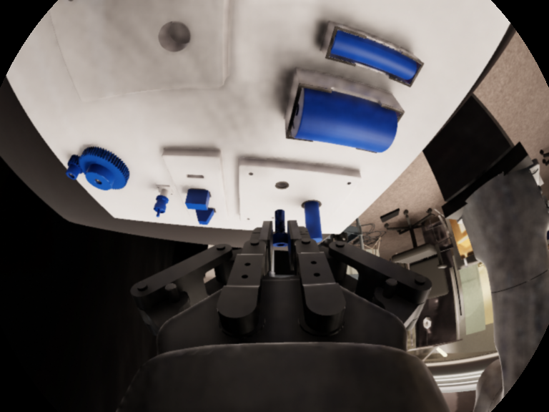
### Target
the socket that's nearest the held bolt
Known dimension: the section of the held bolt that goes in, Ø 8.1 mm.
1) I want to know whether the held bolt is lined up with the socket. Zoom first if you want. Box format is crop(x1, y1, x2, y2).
crop(230, 170, 340, 280)
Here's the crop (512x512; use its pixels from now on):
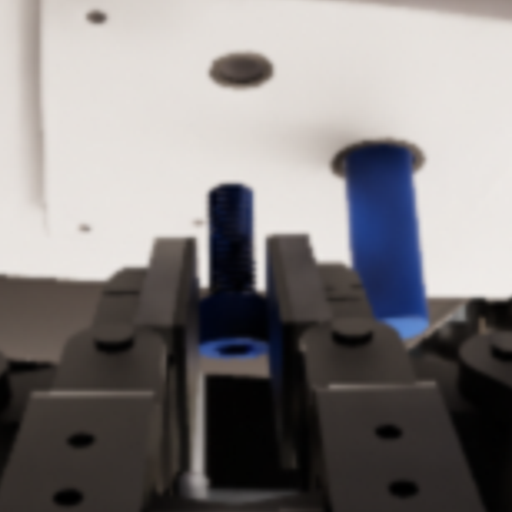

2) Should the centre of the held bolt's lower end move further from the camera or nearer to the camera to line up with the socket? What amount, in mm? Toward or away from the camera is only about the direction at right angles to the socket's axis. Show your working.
Leading end at [230, 191], socket at [241, 71]
Gap along the axis ≈ 29.5 mm
Pushed straight in, it lands at [228, 53]
Its miss has a component of 18.3 px nearer to the camera
Scale that way ≈ 2.98 px/mm
Offset = 18.3 / 2.98 = 6.1 mm
Final answer: Further, 6.1 mm

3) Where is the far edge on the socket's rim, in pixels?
[241, 83]

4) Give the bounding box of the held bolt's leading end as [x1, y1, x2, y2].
[206, 181, 253, 201]

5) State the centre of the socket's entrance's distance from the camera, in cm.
18.8 cm

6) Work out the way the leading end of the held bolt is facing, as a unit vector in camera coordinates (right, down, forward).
[-0.01, -0.90, 0.44]
